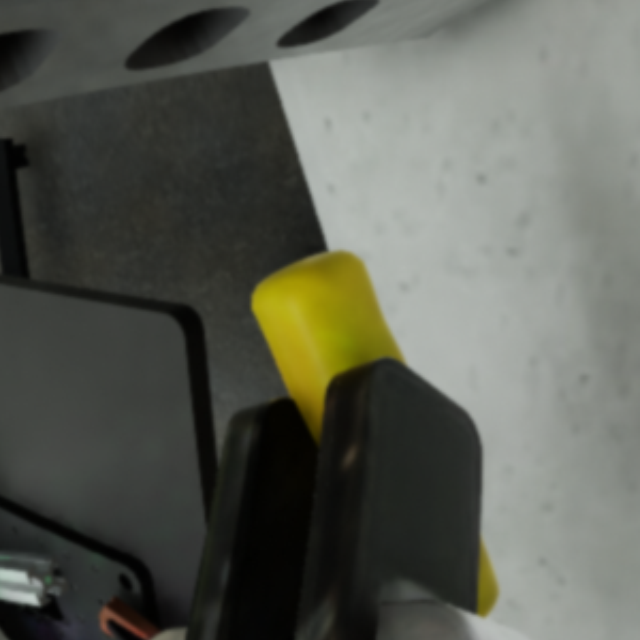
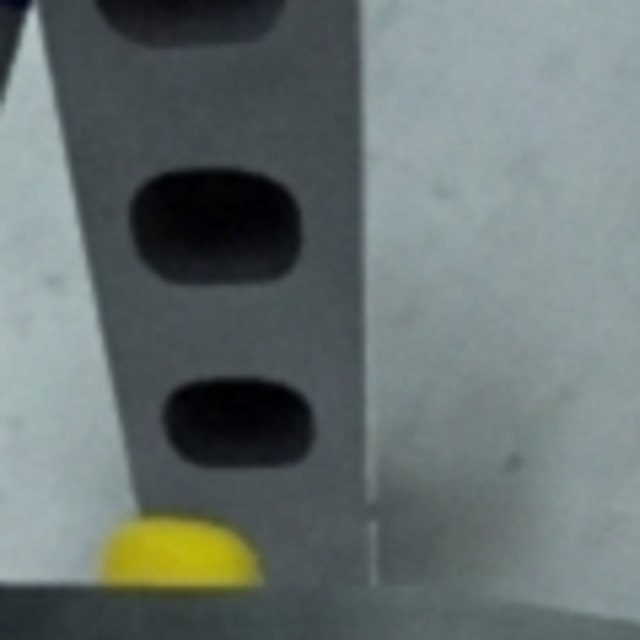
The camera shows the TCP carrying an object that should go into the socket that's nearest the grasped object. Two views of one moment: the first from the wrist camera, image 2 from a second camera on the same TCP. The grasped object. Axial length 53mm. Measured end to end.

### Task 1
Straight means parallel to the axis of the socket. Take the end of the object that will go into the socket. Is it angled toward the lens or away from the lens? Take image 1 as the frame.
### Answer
Toward the lens
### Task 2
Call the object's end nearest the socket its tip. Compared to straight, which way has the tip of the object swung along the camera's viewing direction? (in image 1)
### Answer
Toward the camera
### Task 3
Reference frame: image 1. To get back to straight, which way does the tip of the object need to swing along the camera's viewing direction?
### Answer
Away from the camera
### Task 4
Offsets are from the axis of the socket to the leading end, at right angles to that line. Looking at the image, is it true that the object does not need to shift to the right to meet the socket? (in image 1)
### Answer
Yes
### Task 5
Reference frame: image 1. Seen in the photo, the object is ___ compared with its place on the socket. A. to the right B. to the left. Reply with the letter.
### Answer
A
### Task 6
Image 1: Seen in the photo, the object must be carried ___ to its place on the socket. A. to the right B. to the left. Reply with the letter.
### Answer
B
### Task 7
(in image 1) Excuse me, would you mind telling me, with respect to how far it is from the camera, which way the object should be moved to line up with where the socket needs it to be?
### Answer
Nearer the camera
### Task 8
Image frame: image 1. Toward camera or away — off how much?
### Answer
3.5 mm away from the camera.
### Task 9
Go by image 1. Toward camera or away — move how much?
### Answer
3.5 mm toward the camera.
